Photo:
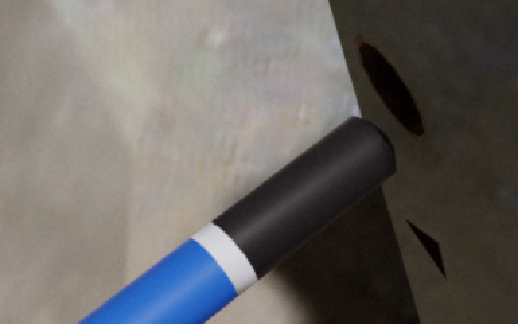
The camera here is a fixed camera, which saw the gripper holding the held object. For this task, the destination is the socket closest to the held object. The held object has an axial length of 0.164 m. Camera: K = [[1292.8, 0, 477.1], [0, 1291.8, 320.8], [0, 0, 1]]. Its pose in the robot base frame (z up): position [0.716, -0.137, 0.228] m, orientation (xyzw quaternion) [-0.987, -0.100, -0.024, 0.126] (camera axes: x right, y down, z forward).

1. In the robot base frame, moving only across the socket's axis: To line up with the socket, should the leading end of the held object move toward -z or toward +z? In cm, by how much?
+z, 0.4 cm
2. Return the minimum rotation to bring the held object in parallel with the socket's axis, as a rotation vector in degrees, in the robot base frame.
[4, -4, -6]
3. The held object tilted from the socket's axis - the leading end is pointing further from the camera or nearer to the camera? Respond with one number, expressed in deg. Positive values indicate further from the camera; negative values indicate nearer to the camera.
7
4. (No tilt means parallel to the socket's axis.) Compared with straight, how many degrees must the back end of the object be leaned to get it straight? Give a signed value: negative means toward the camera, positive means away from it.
+7°
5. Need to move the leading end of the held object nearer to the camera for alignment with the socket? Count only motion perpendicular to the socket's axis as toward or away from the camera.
Yes
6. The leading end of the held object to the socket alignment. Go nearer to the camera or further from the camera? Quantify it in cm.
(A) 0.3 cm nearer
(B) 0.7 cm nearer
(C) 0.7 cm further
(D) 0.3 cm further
A
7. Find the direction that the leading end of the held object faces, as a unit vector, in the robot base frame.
[0.59, 0.80, -0.09]
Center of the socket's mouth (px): (391, 89)
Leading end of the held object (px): (383, 137)
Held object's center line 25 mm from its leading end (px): (193, 283)
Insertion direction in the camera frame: [0.80, -0.57, 0.20]
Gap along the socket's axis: 0.3 cm
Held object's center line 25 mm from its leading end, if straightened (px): (181, 272)
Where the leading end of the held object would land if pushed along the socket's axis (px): (404, 123)
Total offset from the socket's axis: 0.5 cm
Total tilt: 8°
